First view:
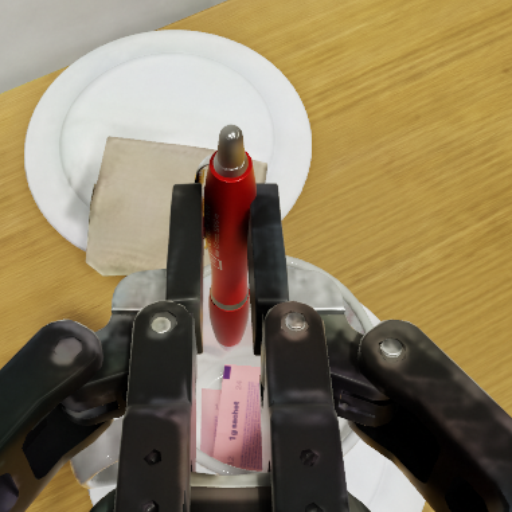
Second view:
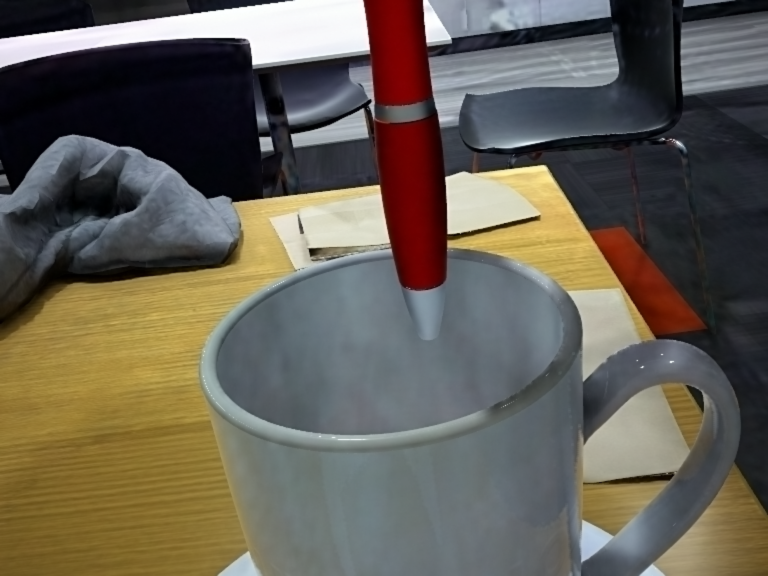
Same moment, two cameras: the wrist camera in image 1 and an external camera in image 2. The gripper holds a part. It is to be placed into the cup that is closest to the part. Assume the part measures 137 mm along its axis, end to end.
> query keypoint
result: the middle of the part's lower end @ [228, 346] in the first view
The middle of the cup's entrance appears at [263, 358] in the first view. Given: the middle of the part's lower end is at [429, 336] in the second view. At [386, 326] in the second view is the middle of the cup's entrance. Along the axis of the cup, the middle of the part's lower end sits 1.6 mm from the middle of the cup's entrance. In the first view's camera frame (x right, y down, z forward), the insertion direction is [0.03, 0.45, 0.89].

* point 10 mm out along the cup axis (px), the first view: [264, 349]
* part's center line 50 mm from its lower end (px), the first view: [229, 294]
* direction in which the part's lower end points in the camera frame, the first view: [0.04, 0.46, 0.89]
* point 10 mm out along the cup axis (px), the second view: [381, 288]
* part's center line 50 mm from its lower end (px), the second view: [406, 120]
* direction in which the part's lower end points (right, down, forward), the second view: [0.12, 0.88, 0.46]
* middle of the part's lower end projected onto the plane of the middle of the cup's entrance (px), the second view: [429, 342]
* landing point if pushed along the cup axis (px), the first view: [228, 347]
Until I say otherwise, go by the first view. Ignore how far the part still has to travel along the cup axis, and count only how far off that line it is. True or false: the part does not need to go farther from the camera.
True
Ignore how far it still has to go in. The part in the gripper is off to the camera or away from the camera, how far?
Away from the camera, 2.4 mm.
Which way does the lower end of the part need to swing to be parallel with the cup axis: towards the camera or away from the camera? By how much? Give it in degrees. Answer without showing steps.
away, 1°
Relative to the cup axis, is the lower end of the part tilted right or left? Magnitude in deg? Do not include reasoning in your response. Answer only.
right, 1°
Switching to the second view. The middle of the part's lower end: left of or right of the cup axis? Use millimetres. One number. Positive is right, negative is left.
9.4
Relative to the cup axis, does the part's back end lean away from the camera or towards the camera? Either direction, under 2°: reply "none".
none
